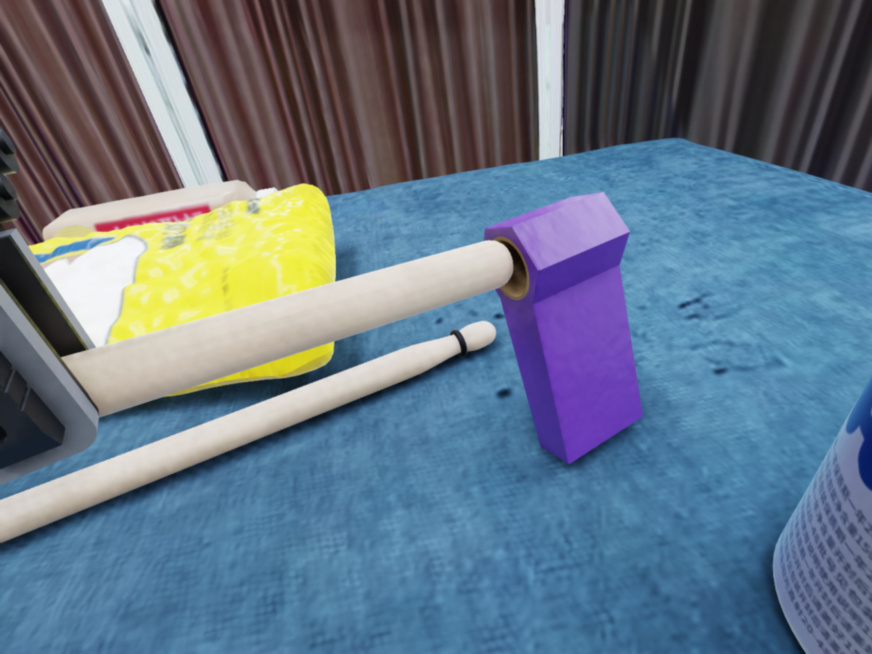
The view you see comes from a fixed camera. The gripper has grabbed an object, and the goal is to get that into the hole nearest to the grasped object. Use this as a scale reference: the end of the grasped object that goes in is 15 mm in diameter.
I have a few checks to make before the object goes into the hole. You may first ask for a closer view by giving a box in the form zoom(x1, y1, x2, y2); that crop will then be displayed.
zoom(320, 150, 560, 390)
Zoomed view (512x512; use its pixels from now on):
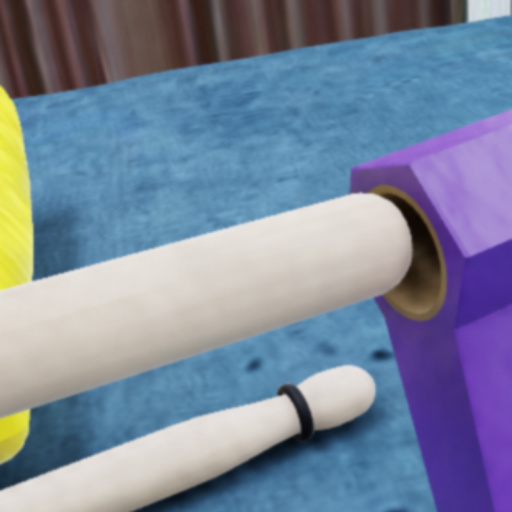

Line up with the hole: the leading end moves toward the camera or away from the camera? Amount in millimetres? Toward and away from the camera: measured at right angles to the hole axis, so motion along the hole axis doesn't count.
away, 3.1 mm

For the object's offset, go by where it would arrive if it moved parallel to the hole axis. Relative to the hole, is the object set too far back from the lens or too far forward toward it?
Too far forward toward the lens, 3.1 mm.

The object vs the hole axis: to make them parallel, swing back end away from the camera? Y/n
yes

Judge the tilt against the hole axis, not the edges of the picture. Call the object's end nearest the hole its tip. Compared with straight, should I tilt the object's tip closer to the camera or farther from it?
Closer to the camera.

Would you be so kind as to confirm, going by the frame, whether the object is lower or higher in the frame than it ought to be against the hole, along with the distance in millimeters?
Higher, 2.7 mm

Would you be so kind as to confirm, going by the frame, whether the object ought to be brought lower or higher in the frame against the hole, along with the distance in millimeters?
Lower, 2.7 mm

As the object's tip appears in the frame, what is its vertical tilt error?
Tip tilted down

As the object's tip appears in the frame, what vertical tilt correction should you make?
Tip tilted up
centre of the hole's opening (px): x=400, y=254
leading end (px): x=394, y=236
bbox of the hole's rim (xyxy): [362, 193, 441, 313]
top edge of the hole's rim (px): x=376, y=194
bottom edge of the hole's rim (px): x=423, y=313
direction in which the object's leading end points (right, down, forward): [0.87, -0.30, 0.40]
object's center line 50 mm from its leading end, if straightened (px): x=80, y=363
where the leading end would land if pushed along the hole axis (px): x=404, y=232
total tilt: 5.3 deg
